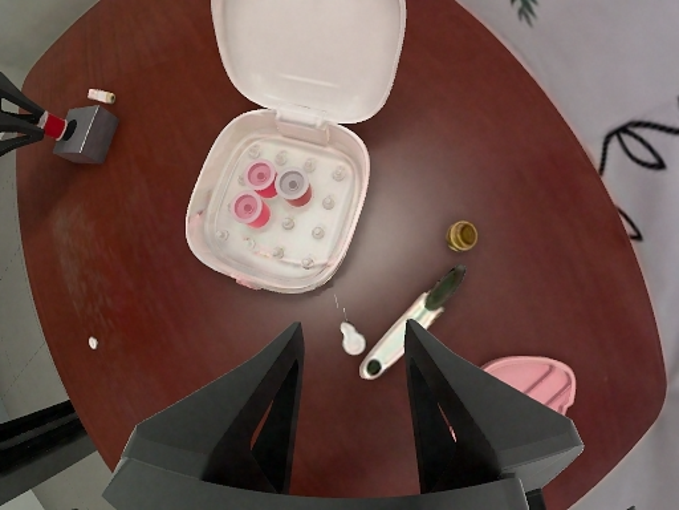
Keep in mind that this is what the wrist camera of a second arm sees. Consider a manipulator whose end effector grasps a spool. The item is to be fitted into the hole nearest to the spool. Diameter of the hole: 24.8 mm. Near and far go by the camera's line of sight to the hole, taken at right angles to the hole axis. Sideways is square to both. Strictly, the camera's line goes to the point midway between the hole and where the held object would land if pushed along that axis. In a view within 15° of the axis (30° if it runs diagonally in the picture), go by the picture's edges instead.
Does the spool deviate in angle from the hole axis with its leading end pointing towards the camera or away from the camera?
towards
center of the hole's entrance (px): (69, 130)
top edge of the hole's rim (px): (75, 119)
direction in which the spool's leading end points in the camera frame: [0.20, 0.07, 0.98]
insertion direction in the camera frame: [0.05, 0.09, 1.00]
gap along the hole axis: 8.1 mm
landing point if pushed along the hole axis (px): (67, 133)
